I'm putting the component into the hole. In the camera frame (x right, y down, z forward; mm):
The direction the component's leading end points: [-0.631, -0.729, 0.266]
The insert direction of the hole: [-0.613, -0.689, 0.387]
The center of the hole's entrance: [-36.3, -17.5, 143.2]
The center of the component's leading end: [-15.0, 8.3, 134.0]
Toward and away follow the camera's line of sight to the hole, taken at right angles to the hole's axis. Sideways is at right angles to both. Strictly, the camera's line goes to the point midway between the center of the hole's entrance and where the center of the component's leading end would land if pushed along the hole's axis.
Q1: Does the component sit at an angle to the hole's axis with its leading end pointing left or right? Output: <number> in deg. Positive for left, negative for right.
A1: 0
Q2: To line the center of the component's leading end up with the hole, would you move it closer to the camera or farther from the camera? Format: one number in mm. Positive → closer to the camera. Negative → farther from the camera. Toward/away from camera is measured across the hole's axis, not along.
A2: +4.5
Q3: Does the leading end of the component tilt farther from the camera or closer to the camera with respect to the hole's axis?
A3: closer
